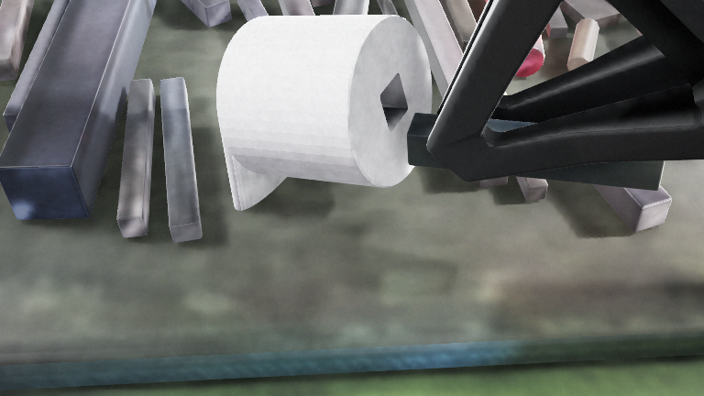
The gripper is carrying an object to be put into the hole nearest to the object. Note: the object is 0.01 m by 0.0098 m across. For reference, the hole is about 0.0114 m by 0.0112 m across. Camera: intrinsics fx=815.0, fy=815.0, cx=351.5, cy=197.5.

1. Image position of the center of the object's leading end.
(410, 138)

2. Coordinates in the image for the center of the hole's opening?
(394, 102)

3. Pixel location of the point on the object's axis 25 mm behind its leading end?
(512, 148)

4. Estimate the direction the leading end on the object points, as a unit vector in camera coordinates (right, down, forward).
[-0.96, -0.11, 0.26]

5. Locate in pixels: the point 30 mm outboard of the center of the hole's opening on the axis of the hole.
(506, 108)

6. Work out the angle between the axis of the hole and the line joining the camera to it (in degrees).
61

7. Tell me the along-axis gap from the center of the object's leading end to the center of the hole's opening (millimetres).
5.7

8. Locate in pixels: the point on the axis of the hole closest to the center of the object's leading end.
(414, 103)

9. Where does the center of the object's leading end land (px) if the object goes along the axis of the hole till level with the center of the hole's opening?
(390, 137)

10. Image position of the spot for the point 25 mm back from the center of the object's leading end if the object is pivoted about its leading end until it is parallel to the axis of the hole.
(505, 145)

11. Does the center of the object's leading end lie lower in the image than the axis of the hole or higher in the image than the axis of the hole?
lower

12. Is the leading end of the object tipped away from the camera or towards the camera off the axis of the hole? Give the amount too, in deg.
16 deg towards

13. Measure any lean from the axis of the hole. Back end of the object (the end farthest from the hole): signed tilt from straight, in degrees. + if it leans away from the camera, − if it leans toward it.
16°

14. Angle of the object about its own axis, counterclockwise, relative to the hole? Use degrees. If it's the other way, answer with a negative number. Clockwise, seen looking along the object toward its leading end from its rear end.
-1

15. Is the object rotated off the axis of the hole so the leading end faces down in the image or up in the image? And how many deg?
1 deg up

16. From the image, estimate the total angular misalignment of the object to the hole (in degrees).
16
